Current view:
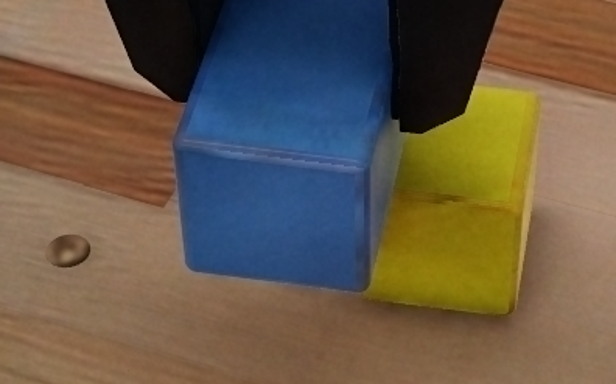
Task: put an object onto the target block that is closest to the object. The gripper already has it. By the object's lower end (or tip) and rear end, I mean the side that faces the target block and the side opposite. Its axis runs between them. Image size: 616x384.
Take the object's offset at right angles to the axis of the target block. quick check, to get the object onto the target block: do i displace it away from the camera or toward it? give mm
away from the camera, 15.0 mm
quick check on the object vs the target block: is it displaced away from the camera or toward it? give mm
toward the camera, 15.0 mm
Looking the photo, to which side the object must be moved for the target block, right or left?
Right
